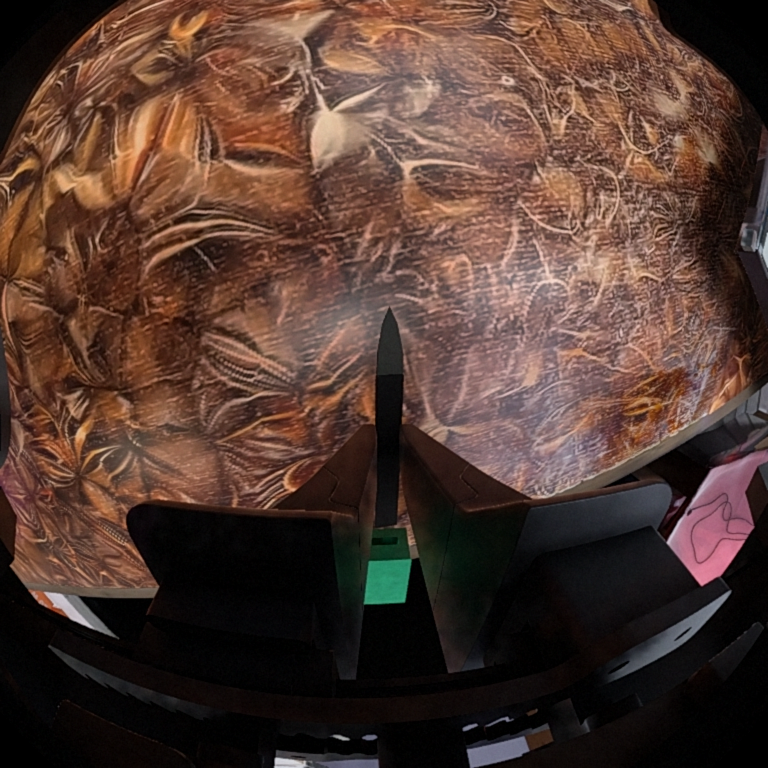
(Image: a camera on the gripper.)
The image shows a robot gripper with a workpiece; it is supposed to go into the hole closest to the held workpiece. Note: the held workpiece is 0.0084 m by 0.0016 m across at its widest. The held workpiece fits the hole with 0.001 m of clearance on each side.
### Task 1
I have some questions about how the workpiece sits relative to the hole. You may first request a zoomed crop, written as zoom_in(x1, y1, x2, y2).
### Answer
zoom_in(320, 460, 440, 580)
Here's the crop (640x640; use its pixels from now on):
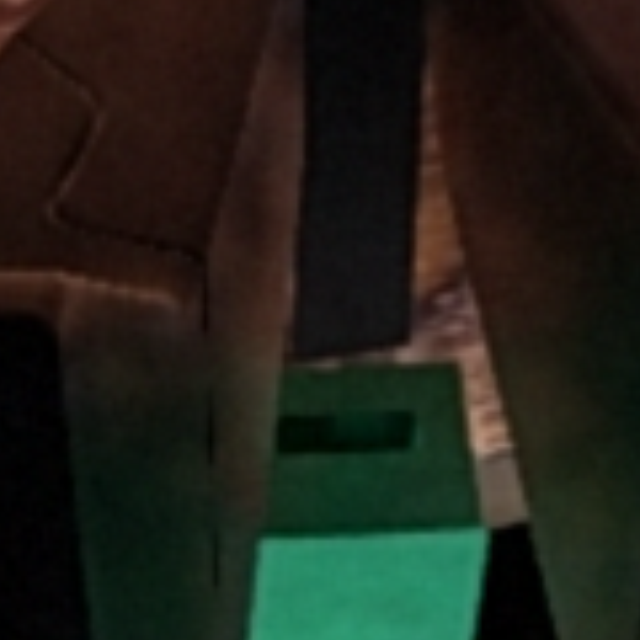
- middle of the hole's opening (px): (346, 433)
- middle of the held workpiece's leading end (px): (351, 351)
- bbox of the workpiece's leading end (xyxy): [292, 337, 410, 365]
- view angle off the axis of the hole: 34.8 degrees
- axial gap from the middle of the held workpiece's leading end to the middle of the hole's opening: 6.7 mm
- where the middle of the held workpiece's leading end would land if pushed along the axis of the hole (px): (349, 404)
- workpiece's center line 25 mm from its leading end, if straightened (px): (360, 106)

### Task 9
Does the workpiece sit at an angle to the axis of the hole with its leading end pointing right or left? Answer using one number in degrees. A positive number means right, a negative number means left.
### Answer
0.3

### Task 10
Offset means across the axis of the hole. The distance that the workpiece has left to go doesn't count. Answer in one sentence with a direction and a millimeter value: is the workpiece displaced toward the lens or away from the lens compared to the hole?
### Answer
It is displaced 2.6 mm away from the lens.

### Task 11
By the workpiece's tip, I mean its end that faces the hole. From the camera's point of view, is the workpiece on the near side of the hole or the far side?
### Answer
The far side.

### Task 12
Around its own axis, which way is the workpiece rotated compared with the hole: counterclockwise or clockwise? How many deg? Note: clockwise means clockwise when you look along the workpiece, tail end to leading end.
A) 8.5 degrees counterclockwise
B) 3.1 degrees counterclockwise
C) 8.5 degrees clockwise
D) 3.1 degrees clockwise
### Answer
A

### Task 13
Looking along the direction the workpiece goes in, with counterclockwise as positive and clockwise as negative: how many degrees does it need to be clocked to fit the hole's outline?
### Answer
-8.5°

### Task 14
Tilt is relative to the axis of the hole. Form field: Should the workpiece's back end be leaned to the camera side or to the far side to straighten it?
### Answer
The back end should be leaned 8.3° to the camera side.
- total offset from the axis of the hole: 2.6 mm
